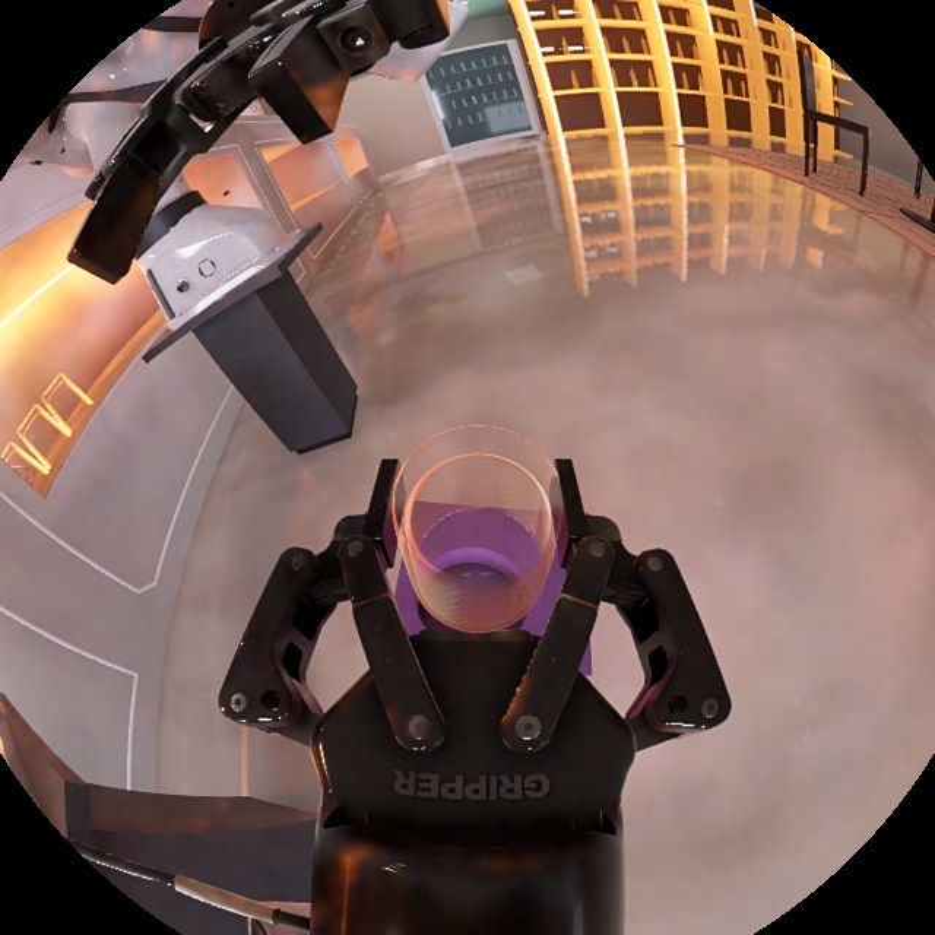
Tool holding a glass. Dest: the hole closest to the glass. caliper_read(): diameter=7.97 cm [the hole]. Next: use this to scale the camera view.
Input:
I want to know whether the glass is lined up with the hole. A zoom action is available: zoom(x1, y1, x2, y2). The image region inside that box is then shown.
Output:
zoom(270, 350, 640, 720)
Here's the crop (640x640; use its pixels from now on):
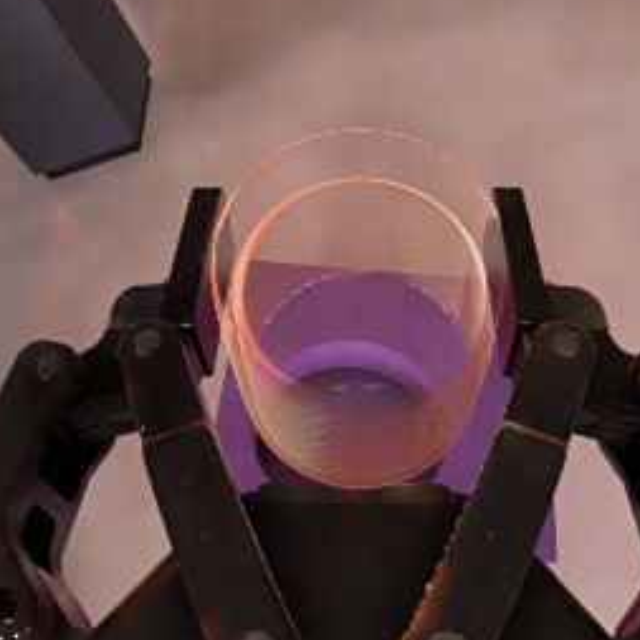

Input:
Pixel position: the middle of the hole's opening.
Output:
(350, 424)

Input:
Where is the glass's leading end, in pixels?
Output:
(360, 372)

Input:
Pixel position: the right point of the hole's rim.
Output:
(449, 433)

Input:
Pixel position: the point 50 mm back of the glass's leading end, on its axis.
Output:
(360, 321)

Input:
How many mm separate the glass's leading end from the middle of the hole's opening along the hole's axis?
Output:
Hard to tell at this size: roughly 40 to 68 mm. A closer look would settle it.

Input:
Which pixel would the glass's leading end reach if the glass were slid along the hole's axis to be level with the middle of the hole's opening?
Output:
(353, 433)

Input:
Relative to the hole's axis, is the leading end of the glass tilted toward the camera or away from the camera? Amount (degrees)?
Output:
away, 13°

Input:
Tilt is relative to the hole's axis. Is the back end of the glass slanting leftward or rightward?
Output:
It slants leftward.

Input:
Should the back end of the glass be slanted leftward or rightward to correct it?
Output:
It should be slanted rightward.
